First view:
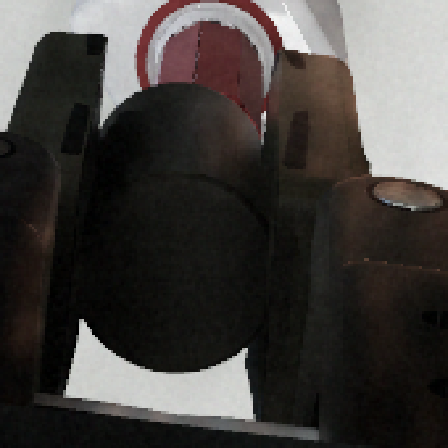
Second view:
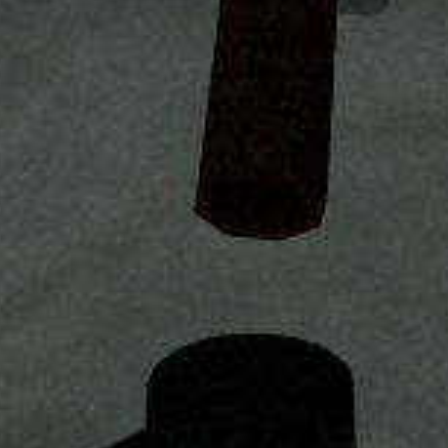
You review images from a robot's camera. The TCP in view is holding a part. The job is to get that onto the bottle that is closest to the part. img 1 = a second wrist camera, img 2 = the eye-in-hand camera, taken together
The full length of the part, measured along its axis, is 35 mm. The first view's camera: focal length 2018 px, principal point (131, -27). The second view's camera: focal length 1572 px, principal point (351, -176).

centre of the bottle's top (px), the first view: (203, 143)
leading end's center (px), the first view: (177, 166)
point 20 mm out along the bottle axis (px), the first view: (196, 206)
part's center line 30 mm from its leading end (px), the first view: (175, 257)
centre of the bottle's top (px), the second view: (260, 206)
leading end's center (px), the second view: (250, 383)
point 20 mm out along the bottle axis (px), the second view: (242, 417)
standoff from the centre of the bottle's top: 19 mm
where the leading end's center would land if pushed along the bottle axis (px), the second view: (268, 183)
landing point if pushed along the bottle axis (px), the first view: (185, 110)
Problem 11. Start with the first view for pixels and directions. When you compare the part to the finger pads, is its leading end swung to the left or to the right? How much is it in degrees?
0°
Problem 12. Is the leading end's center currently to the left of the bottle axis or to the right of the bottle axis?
left
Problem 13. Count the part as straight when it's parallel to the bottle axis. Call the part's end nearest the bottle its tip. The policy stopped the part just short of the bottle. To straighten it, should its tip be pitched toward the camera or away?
Its tip should be pitched toward the camera.
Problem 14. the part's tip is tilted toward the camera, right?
no
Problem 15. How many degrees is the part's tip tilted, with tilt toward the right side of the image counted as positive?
-2°
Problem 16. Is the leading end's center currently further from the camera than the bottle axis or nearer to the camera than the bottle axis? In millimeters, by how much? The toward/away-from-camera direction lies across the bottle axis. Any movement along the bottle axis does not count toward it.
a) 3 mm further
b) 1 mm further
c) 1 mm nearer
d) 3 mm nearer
d
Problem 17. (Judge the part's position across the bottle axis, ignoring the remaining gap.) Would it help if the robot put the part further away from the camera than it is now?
Yes
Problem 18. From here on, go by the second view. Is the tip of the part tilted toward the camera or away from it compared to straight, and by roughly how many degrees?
Away from the camera, 2°
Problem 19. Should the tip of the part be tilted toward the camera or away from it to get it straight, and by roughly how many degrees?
Toward the camera, 2°
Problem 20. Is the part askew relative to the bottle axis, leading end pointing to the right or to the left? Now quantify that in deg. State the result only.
left, 4°
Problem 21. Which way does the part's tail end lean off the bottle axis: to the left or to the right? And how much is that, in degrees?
right, 4°
